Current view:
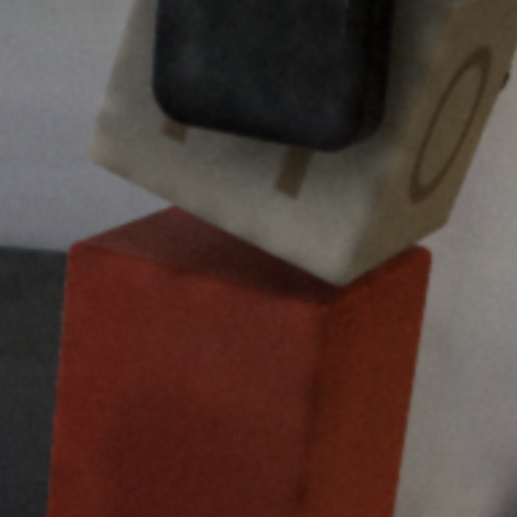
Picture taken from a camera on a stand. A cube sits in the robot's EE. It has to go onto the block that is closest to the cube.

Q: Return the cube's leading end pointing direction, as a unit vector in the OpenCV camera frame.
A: [-0.32, 0.86, 0.40]

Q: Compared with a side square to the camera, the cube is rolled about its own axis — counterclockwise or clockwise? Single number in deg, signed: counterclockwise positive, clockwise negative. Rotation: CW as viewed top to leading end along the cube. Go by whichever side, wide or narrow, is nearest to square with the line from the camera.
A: -19

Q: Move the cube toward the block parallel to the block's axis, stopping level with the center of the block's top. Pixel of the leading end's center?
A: [266, 241]

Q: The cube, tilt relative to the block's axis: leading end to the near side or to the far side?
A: far side

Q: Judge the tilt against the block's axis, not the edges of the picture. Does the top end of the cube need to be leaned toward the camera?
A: No

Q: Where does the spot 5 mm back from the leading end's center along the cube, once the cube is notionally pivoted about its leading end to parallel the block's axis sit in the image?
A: [277, 151]

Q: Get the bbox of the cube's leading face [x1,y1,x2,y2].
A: [78, 117, 446, 293]

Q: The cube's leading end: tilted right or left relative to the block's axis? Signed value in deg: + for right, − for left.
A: -12

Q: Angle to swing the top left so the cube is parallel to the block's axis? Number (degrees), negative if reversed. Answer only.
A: 12

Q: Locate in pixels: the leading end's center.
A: [271, 197]

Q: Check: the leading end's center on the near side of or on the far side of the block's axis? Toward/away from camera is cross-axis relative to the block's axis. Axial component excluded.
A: far side

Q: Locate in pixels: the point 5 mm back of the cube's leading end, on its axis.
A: [287, 154]

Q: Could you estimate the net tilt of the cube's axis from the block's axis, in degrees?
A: 13°
